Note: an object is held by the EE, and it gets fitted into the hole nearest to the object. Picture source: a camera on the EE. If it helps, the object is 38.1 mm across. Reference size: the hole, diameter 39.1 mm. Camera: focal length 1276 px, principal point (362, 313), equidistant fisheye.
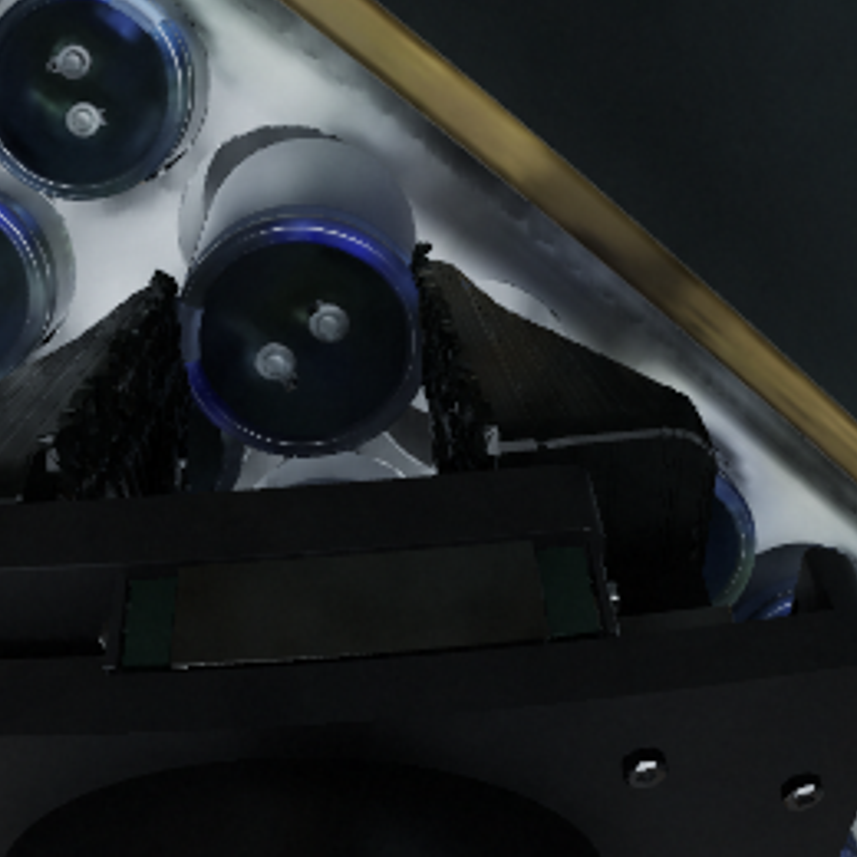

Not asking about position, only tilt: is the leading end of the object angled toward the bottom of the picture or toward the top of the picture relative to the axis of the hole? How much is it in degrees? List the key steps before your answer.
Leading end at (310, 238)
50 mm back along its center line: (301, 345)
If it were straight, that would be at (295, 307)
The difference has a component of 39.5 px toward the bottom of the picture
At about 6.67 px/mm, that's 39.5 / 6.67 = 5.9 mm
Its back end leans asin(5.9 / 50) = 7° that way, so its leading end points toward the top of the picture
Answer: Up, 7°
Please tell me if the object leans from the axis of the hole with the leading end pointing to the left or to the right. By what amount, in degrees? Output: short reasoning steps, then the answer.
Leading end at (310, 238)
50 mm back along its center line: (301, 345)
If it were straight, that would be at (295, 307)
The difference has a component of 5.4 px to the right
At about 6.9 px/mm, that's 5.4 / 6.9 = 0.8 mm
Its back end leans asin(0.8 / 50) = 1° that way, so its leading end points to the left
Answer: Left, 1°
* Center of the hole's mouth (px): (284, 231)
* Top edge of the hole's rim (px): (283, 124)
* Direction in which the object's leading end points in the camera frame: [-0.01, -0.37, 0.93]
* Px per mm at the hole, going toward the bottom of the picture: 5.3
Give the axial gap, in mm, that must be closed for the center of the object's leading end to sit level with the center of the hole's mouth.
Unclear when looking along the axis: probably 0 to 11 mm. A side view would settle it.
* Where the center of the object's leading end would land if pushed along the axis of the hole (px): (311, 233)
